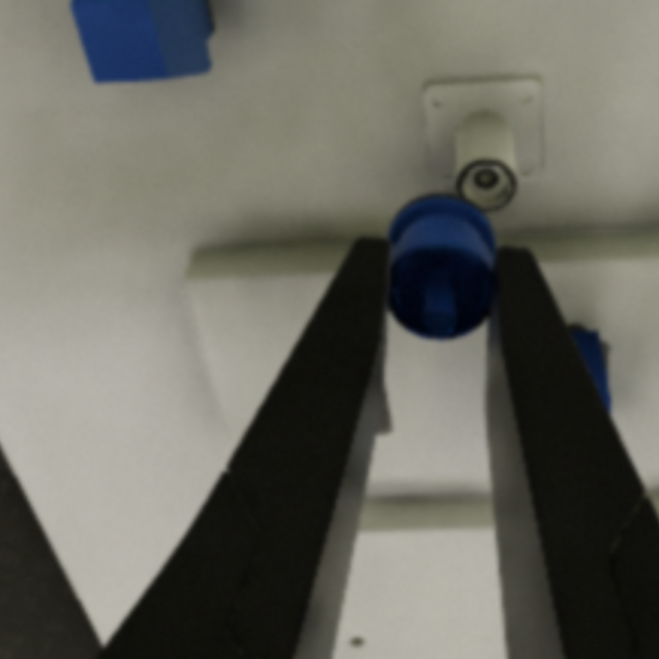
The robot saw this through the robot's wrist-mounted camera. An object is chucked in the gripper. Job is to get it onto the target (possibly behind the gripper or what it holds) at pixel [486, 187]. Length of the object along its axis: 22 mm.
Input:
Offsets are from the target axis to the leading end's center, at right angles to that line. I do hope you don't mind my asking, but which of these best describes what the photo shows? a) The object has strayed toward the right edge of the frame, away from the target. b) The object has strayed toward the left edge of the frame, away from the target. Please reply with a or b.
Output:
b
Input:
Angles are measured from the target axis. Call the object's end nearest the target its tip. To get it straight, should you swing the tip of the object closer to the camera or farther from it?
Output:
closer
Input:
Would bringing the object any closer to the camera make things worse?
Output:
No
